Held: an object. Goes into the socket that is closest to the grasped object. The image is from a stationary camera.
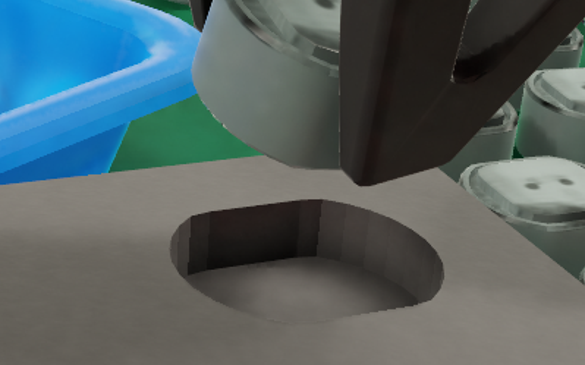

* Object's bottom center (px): [308, 111]
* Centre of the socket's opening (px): [307, 256]
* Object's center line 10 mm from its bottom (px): [338, 35]
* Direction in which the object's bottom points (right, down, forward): [-0.33, 0.72, 0.61]
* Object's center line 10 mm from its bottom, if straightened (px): [316, 25]
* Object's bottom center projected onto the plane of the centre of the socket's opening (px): [294, 260]
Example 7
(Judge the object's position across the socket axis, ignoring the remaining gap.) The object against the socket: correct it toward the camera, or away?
away
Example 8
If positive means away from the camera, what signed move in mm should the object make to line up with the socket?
+1.3 mm
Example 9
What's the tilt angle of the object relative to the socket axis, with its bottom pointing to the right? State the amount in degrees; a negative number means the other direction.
-14
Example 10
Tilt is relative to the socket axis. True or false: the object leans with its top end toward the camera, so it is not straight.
True
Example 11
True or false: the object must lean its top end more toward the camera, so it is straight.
False
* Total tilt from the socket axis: 16 degrees
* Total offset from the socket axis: 2.0 mm
